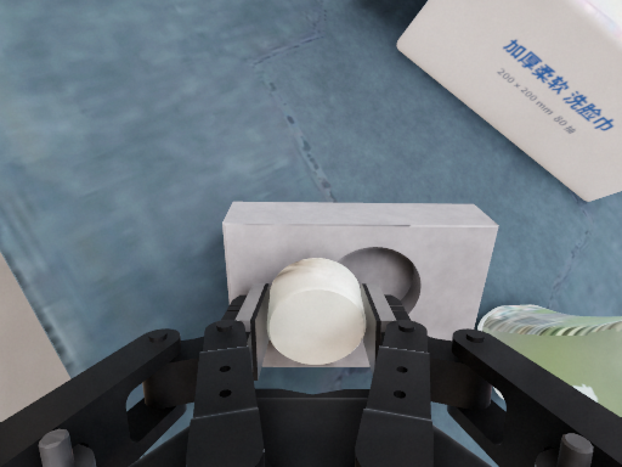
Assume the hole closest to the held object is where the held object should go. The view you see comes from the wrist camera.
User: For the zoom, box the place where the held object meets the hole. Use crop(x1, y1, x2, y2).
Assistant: crop(170, 90, 500, 420)
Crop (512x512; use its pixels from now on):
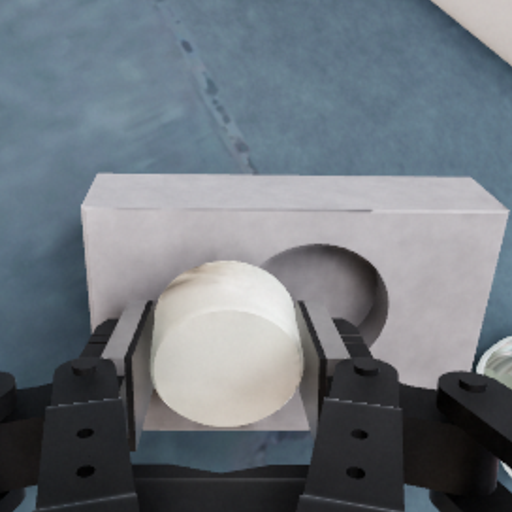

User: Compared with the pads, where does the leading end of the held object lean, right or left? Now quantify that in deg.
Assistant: 2° left

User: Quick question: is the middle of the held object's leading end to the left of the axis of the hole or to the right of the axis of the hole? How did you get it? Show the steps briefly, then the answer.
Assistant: Leading end at (224, 322), hole at (312, 312)
Gap along the axis ≈ 3.0 mm
Pushed straight in, it lands at (224, 316)
Its miss has a component of 87.6 px left
Scale that way ≈ 3.61 px/mm
Offset = 87.6 / 3.61 = 24.3 mm
Answer: Left

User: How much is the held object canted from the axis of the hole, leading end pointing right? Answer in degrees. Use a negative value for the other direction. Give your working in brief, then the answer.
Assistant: Leading end at (224, 322)
20 mm back along its center line: (227, 371)
If it were straight, that would be at (226, 370)
The difference has a component of 0.0 px right
At about 4.11 px/mm, that's 0.0 / 4.11 = 0.0 mm
Its back end leans asin(0.0 / 20) = 0° that way
Answer: 0

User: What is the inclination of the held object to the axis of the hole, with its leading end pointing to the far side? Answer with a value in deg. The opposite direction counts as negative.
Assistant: -1
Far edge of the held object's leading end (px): (236, 377)
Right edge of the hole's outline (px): (388, 300)
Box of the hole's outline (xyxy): [236, 243, 388, 373]
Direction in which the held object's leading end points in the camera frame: [-0.02, -0.44, 0.90]
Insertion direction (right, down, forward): [-0.02, -0.42, 0.91]
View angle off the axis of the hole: 35°
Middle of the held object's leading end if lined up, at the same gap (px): (314, 318)
